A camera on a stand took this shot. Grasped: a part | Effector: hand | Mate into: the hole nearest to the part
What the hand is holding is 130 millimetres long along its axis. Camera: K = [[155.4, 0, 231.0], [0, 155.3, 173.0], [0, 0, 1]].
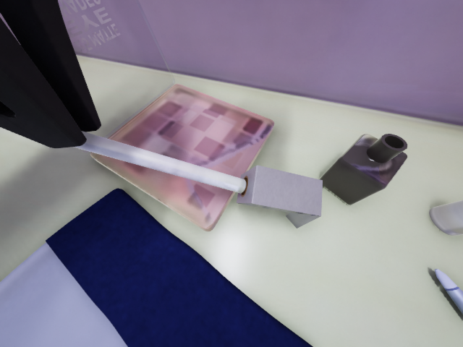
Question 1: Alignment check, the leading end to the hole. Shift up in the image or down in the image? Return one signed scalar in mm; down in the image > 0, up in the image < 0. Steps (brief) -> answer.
Leading end at [244, 186], hole at [244, 186]
Gap along the axis ≈ 0.4 mm
Pushed straight in, it lands at [245, 187]
Its miss has a component of 0.6 px down in the image
Scale that way ≈ 1.95 px/mm
Offset = 0.6 / 1.95 = 0.3 mm
Answer: -0.3
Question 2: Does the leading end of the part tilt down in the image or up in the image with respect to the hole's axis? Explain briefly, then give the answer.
Leading end at [244, 186]
50 mm back along its center line: [140, 157]
If it were straight, that would be at [138, 165]
The difference has a component of 8.7 px up in the image
At about 2.25 px/mm, that's 8.7 / 2.25 = 3.9 mm
Its back end leans asin(3.9 / 50) = 4° that way, so its leading end points down in the image
Answer: Down
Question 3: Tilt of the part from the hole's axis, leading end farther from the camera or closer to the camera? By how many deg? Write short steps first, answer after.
Leading end at [244, 186]
50 mm back along its center line: [140, 157]
If it were straight, that would be at [138, 165]
The difference has a component of 1.1 px closer to the camera
At about 0.89 px/mm, that's 1.1 / 0.89 = 1.2 mm
Its back end leans asin(1.2 / 50) = 1° that way, so its leading end points farther from the camera
Answer: 1 deg farther
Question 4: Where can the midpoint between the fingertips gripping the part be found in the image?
[80, 137]
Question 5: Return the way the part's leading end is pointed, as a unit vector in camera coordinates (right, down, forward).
[0.94, 0.28, 0.20]
